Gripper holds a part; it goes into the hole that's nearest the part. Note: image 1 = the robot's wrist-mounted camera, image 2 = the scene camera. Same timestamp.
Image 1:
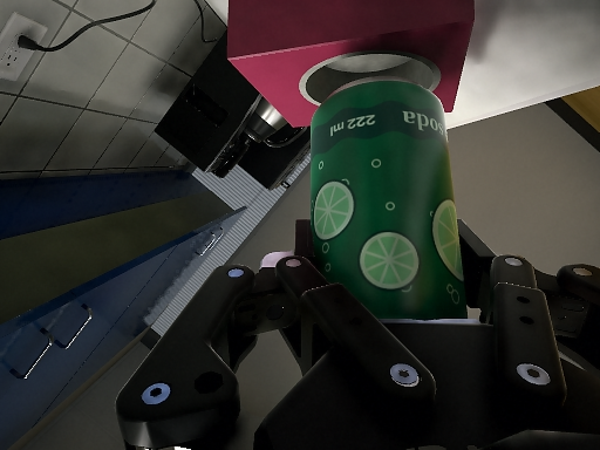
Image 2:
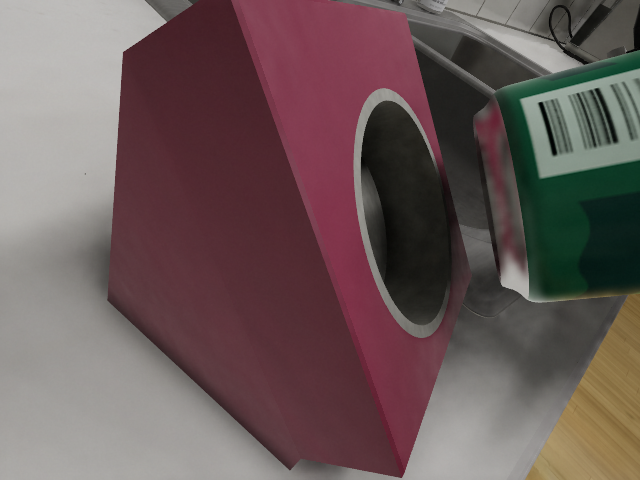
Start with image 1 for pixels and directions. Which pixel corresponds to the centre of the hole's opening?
(367, 86)

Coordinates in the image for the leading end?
(374, 109)

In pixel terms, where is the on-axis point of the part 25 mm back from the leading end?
(377, 159)

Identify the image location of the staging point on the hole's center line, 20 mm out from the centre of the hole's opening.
(368, 126)

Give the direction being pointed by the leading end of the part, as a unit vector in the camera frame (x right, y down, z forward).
[0.01, -0.96, 0.29]

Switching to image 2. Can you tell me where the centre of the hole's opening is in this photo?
(413, 212)

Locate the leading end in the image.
(486, 201)

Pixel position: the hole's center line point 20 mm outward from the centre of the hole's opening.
(490, 198)

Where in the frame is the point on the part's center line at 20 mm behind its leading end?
(566, 187)

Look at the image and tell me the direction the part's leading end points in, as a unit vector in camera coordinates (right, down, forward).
[-0.92, 0.16, 0.36]

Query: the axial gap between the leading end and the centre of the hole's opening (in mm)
16.7 mm

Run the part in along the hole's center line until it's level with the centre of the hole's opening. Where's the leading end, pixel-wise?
(428, 211)

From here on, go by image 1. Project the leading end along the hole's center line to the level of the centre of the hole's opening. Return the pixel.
(374, 74)

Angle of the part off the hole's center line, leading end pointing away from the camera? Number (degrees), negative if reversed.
12

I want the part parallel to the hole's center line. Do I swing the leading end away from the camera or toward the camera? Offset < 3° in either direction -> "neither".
Toward

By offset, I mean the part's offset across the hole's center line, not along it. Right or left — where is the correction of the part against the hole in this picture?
Left

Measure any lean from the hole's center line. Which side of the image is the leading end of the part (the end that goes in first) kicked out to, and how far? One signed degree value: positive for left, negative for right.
2°

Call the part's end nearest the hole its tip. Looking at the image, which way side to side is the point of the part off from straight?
Left

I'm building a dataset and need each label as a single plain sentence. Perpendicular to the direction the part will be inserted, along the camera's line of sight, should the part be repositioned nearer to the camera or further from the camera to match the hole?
It should be repositioned further from the camera.

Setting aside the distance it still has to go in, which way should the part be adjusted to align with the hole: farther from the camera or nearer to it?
Farther
